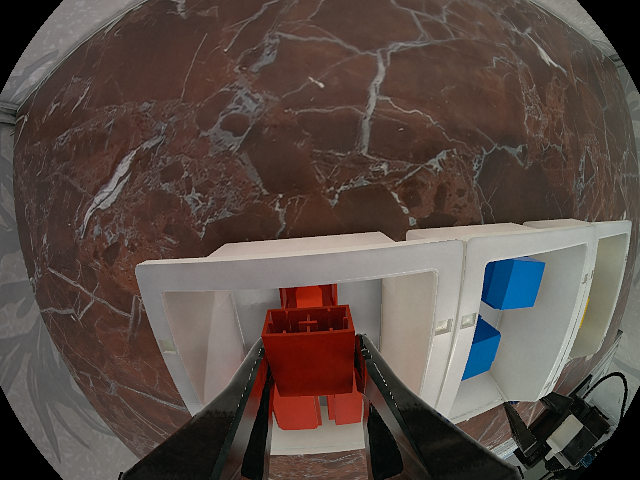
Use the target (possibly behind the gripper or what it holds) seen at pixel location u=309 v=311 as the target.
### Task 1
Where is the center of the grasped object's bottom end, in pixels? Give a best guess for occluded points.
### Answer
(311, 342)

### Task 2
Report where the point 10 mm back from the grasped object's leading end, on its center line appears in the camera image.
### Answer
(312, 359)

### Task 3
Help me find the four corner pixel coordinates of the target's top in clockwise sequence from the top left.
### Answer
(276, 272), (336, 268), (339, 343), (286, 347)

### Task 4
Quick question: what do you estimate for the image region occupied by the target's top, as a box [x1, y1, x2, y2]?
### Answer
[276, 268, 339, 347]

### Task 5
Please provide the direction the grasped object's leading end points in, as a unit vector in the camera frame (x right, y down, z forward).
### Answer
[-0.04, -0.35, 0.94]

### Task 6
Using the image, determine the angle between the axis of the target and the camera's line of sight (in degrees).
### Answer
27

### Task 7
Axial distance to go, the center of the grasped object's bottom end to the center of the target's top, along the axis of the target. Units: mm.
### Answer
34.9 mm

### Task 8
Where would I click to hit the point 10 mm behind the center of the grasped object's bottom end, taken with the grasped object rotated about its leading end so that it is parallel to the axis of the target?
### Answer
(312, 356)

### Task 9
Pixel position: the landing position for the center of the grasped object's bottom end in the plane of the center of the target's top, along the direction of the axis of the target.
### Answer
(310, 307)

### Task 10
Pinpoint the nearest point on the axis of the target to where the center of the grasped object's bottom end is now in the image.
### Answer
(311, 347)

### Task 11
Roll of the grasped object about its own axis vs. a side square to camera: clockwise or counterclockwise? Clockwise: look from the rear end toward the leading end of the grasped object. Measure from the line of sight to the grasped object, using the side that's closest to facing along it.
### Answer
Counterclockwise

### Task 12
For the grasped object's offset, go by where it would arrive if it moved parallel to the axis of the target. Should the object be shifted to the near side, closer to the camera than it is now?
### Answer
No

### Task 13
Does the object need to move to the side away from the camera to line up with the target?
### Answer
Yes

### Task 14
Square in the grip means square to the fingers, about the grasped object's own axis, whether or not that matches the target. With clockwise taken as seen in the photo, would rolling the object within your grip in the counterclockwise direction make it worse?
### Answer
Yes

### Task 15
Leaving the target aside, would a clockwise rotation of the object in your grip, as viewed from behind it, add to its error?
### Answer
No

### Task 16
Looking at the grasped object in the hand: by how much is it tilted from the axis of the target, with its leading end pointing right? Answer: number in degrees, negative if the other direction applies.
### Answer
1

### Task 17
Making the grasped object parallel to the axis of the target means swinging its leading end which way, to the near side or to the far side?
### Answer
Far side

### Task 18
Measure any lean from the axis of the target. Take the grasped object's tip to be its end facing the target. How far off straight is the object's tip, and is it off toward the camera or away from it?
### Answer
10°, toward the camera
